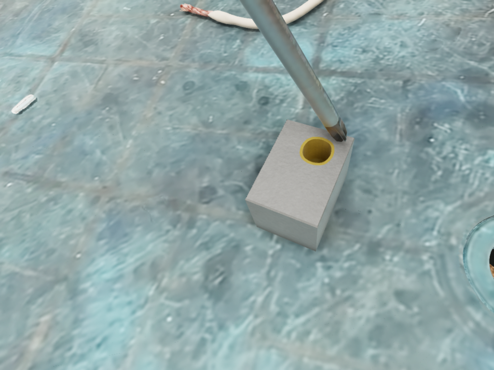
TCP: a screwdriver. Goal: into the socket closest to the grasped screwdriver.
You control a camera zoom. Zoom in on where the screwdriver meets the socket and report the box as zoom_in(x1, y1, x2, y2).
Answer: zoom_in(280, 40, 430, 190)
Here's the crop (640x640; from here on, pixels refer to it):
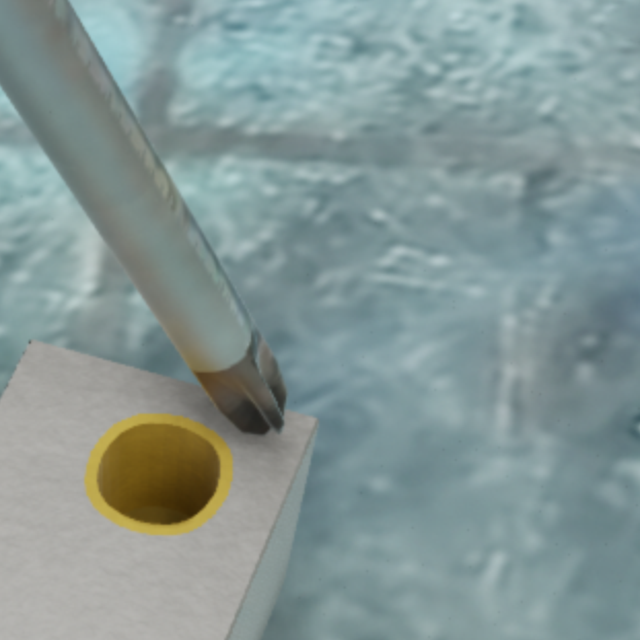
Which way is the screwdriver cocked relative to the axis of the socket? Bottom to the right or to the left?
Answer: right
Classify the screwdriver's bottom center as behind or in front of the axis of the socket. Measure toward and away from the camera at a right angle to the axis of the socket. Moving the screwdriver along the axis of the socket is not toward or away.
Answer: behind
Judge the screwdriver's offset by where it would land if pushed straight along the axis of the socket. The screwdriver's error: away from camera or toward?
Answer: Away from the camera.
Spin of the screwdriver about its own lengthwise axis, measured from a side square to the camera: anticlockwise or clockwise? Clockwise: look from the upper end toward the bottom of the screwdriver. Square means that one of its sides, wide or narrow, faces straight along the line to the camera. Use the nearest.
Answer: clockwise
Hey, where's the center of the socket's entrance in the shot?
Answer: (158, 472)
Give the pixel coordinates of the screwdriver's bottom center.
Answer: (273, 426)
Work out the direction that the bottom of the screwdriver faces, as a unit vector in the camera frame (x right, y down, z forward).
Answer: [0.54, 0.40, 0.74]
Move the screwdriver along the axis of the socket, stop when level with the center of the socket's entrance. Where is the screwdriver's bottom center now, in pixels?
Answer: (271, 438)
